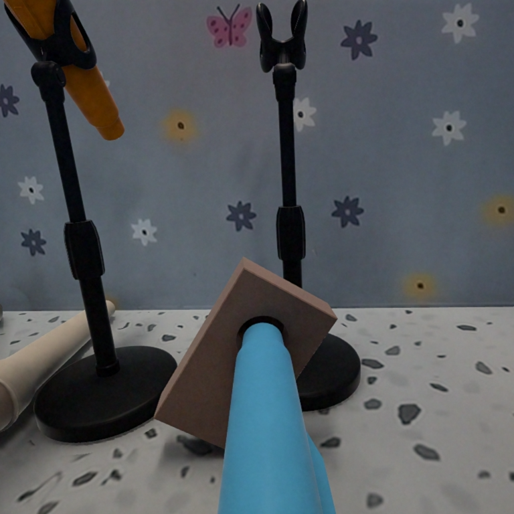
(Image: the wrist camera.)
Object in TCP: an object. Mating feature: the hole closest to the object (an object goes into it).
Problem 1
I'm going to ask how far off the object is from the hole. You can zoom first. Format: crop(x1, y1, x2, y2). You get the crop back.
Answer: crop(110, 264, 360, 514)
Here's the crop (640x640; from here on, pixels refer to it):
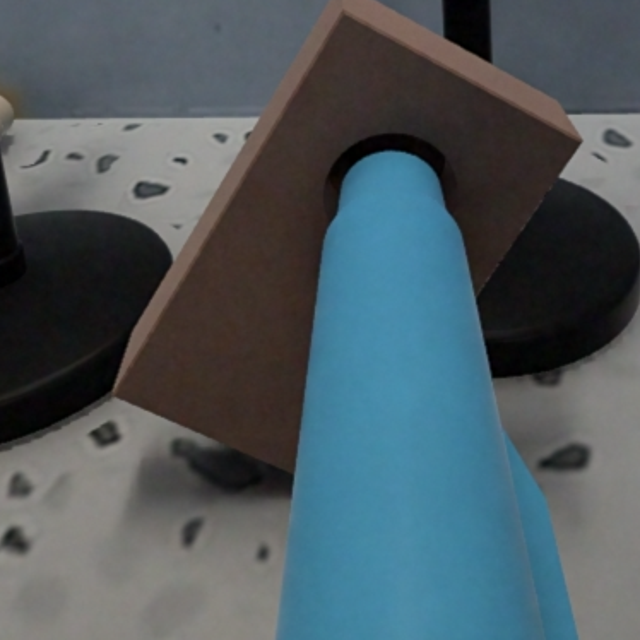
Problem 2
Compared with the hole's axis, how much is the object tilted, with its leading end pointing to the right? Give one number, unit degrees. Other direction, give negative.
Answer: 4
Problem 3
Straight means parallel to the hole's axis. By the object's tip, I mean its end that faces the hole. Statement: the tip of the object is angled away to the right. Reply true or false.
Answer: true
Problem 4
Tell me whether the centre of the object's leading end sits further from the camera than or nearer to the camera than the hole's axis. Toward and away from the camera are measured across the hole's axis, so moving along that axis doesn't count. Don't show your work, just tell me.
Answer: nearer
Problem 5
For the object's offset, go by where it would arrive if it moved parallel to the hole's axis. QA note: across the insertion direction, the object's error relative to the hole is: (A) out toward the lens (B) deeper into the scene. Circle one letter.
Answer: A
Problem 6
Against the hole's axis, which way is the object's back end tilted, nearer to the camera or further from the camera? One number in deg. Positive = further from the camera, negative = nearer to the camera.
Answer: 5
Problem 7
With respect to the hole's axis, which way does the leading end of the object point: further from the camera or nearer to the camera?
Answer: nearer
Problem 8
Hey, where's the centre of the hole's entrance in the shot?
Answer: (390, 195)
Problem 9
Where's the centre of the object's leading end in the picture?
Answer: (390, 191)
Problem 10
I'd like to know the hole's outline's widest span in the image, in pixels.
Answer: 135 px
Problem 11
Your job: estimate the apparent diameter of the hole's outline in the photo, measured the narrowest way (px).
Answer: 121 px
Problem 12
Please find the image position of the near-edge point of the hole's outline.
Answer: (381, 133)
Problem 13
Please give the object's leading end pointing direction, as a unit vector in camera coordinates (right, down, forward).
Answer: [-0.01, -0.34, 0.94]
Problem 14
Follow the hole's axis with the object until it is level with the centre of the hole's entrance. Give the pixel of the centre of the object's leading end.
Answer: (390, 188)
